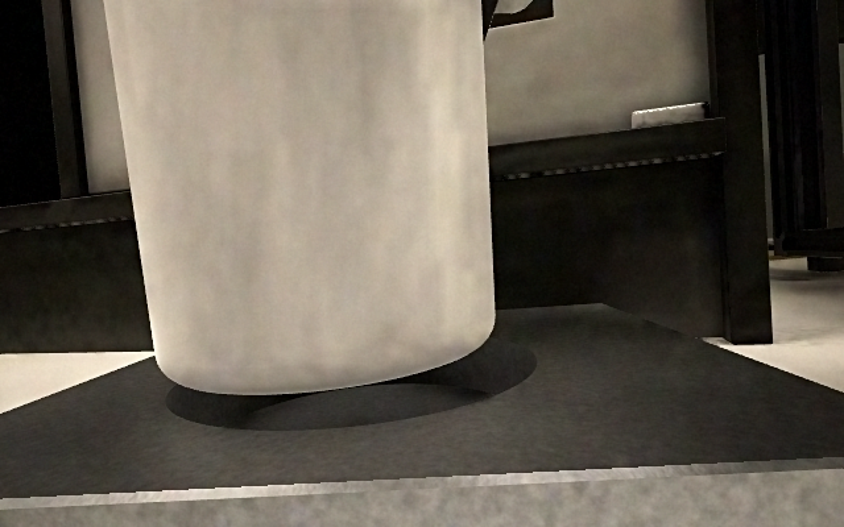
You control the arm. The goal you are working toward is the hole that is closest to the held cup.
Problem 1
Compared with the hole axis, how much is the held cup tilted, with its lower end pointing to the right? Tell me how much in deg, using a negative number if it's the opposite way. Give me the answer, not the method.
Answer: 1
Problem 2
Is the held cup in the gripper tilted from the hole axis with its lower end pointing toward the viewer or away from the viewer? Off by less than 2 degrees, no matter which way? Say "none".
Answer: none
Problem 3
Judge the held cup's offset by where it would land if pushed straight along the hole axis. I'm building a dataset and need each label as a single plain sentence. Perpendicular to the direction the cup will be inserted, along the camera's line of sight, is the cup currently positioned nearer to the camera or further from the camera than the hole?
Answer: It is positioned further from the camera.
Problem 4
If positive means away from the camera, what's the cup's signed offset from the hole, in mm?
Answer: +3.1 mm
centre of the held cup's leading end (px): [337, 352]
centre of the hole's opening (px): [359, 365]
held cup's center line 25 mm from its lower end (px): [325, 227]
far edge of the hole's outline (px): [354, 336]
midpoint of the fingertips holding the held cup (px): [394, 96]
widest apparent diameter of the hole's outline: 374 px
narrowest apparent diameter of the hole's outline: 89 px
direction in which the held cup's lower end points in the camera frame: [0.09, 1.00, 0.03]
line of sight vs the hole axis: 77 degrees
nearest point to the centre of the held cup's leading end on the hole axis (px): [358, 353]
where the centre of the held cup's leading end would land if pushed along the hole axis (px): [338, 364]
